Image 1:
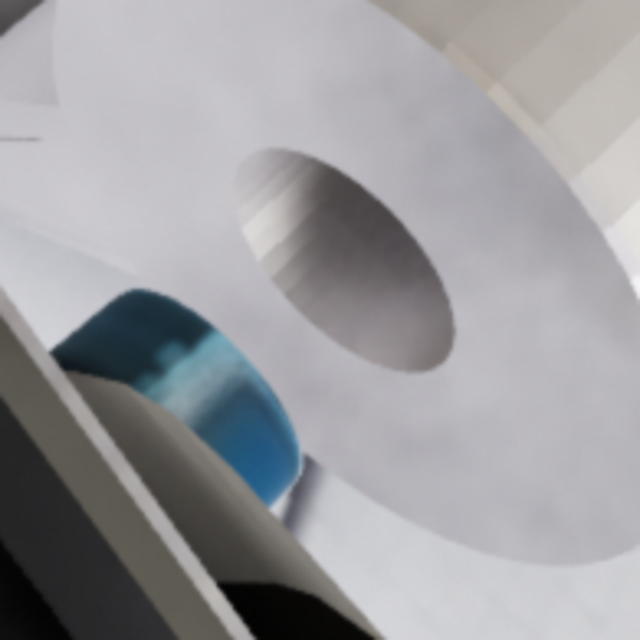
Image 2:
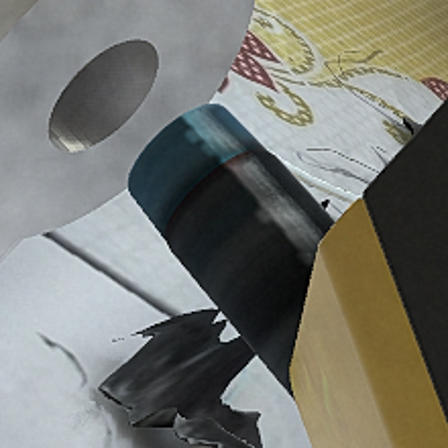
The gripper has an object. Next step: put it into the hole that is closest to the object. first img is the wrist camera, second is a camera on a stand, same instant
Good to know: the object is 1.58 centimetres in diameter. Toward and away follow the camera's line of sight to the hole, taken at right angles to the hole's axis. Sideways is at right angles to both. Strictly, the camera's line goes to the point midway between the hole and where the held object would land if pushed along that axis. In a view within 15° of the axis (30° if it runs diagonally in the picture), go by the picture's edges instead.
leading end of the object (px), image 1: [207, 388]
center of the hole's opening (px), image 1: [341, 262]
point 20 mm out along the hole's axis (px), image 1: [116, 473]
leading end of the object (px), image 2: [177, 151]
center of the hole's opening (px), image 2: [103, 98]
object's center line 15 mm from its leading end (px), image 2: [255, 242]
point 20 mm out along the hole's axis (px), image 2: [202, 206]
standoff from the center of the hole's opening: 14 mm
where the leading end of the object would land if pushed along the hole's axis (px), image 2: [108, 77]
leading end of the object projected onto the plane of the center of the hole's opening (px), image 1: [360, 243]
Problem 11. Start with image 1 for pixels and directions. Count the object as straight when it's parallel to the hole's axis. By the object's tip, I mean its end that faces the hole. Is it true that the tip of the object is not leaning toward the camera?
No
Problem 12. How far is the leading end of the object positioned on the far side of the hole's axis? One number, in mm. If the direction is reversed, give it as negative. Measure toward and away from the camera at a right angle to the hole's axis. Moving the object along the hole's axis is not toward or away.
-3
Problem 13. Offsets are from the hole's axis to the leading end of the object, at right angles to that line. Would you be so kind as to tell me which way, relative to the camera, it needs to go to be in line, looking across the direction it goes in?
Away from the camera
